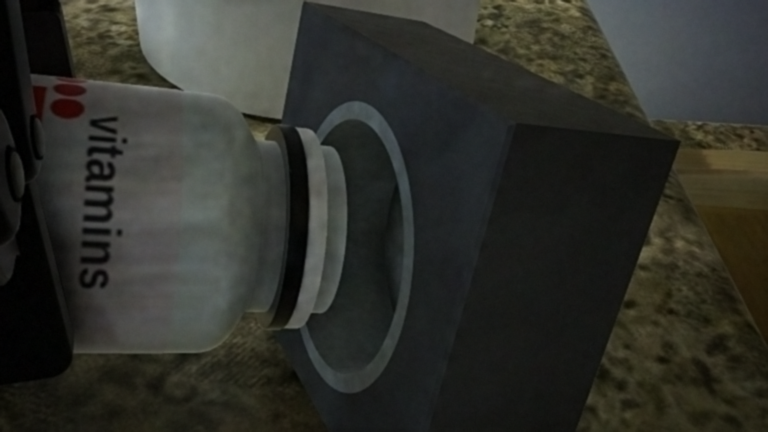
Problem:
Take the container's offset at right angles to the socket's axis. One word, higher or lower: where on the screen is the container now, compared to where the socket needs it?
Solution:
higher
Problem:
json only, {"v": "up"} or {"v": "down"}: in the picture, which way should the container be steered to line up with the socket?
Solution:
{"v": "down"}
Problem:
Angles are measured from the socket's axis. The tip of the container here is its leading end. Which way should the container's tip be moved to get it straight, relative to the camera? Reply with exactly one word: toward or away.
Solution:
away
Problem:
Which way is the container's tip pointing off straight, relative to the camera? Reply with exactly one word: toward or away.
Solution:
toward
